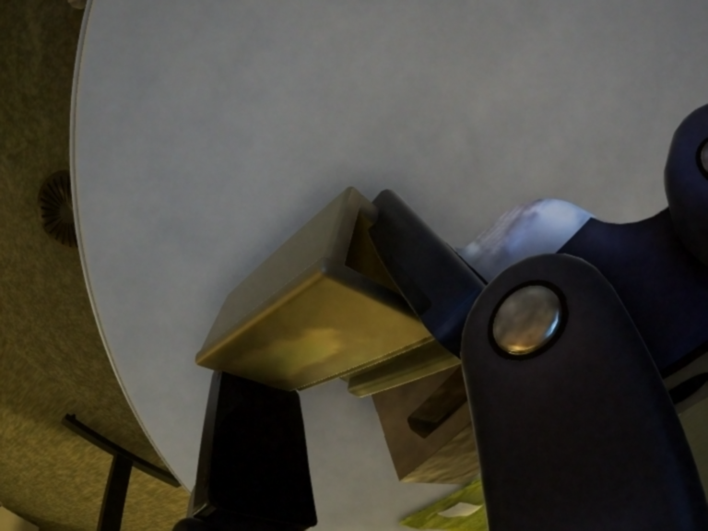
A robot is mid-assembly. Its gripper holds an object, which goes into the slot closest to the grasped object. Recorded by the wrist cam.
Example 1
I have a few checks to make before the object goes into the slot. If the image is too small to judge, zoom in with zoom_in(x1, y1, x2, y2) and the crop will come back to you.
zoom_in(180, 101, 610, 531)
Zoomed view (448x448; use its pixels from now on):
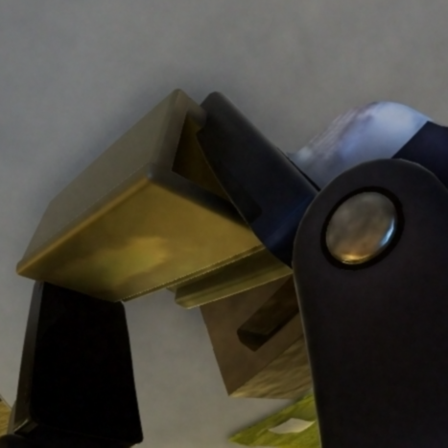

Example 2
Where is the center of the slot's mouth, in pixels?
[296, 292]

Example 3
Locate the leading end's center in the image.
[246, 276]

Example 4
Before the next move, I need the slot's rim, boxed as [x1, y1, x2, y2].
[237, 218, 358, 348]

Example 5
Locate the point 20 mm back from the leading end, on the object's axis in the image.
[182, 233]

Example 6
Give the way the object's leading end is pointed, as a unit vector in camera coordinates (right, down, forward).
[0.72, 0.57, 0.39]

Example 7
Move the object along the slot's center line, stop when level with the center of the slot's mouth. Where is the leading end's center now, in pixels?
[295, 293]

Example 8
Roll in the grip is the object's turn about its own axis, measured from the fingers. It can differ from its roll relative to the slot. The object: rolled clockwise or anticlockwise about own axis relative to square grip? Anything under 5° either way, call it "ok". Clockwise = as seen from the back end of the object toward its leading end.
clockwise

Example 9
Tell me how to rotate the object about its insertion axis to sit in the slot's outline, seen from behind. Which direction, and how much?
Counterclockwise, 24 degrees

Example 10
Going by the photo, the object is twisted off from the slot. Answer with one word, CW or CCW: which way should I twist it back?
CCW

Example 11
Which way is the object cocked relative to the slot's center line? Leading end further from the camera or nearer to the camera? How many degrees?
1° further

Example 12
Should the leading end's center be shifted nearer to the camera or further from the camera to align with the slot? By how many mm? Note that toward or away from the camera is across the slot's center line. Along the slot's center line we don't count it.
0.2 mm nearer
